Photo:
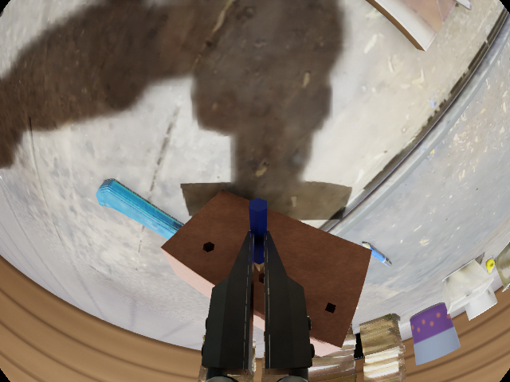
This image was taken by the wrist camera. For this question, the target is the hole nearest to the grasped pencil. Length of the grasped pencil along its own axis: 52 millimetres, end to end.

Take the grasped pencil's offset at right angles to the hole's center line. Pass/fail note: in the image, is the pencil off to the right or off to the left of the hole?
Off to the left
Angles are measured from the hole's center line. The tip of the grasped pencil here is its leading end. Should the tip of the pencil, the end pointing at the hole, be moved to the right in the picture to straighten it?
No
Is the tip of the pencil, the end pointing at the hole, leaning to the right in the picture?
Yes
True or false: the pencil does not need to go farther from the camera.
False
